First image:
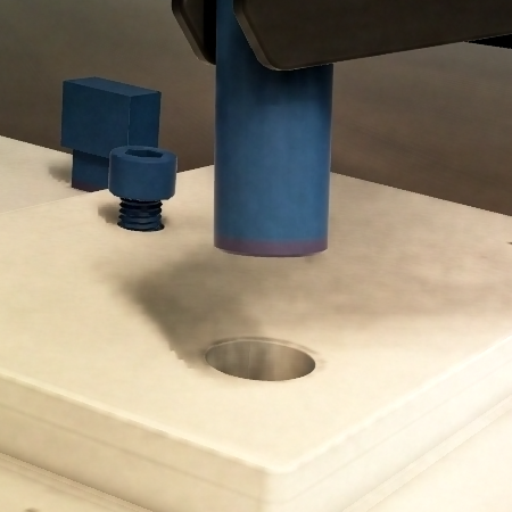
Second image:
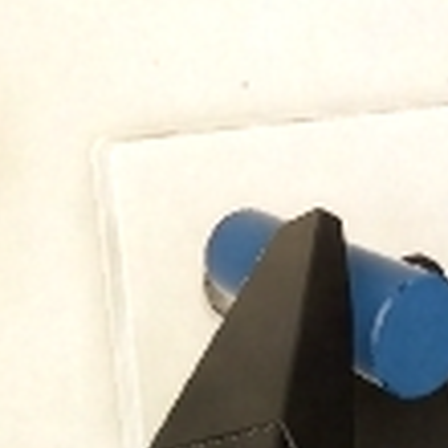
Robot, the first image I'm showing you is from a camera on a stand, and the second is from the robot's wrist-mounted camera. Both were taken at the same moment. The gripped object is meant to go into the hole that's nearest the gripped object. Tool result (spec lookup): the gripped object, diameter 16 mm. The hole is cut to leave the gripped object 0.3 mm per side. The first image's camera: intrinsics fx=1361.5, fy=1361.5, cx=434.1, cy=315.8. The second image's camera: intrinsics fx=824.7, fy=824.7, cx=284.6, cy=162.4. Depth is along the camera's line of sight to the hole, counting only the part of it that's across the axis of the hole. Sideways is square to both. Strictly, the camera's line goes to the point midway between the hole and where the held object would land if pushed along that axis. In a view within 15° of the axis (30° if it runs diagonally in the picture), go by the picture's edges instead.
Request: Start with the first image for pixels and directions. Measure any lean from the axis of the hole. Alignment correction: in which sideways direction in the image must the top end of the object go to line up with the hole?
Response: Right

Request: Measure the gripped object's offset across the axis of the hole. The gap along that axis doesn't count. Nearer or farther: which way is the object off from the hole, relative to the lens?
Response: Nearer

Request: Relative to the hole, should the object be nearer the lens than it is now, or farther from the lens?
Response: Farther

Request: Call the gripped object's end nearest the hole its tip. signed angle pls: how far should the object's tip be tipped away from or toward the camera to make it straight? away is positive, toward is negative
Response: +8°

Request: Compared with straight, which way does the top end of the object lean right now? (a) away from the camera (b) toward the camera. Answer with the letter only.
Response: a
